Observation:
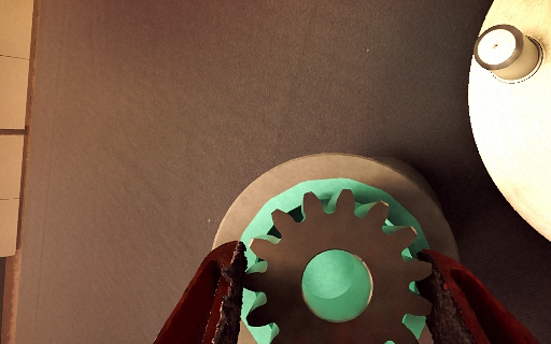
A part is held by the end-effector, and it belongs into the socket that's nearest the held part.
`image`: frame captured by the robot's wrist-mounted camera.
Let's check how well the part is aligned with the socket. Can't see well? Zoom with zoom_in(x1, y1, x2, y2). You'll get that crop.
zoom_in(170, 4, 510, 344)
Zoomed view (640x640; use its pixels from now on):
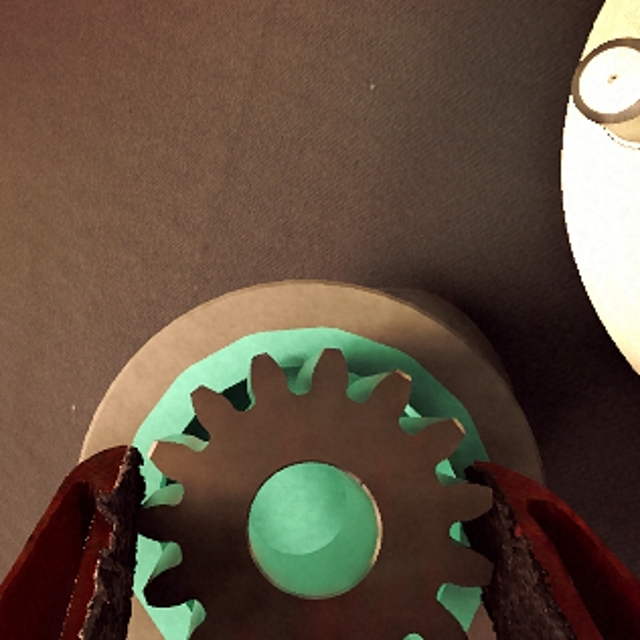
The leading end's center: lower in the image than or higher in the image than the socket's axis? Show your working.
Leading end at [295, 501], socket at [307, 516]
Gap along the axis ≈ 6.5 mm
Pushed straight in, it lands at [292, 492]
Its miss has a component of 24.2 px up in the image
Scale that way ≈ 6.34 px/mm
Offset = 24.2 / 6.34 = 3.8 mm
Answer: Higher
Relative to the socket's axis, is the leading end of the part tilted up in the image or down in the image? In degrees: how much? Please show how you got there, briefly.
Leading end at [295, 501]
20 mm back along its center line: [308, 522]
If it were straight, that would be at [308, 539]
The difference has a component of 16.9 px up in the image
At about 8.18 px/mm, that's 16.9 / 8.18 = 2.1 mm
Its back end leans asin(2.1 / 20) = 6° that way, so its leading end points down in the image
Answer: 6° down
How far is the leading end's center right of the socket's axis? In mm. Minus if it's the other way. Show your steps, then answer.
Leading end at [295, 501], socket at [307, 516]
Gap along the axis ≈ 6.5 mm
Pushed straight in, it lands at [292, 492]
Its miss has a component of 14.5 px left
Scale that way ≈ 6.34 px/mm
Offset = 14.5 / 6.34 = 2.3 mm
Answer: -2.3
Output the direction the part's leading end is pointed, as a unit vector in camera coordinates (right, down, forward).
[0.05, 0.13, 0.99]
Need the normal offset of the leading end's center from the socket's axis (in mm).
4.5
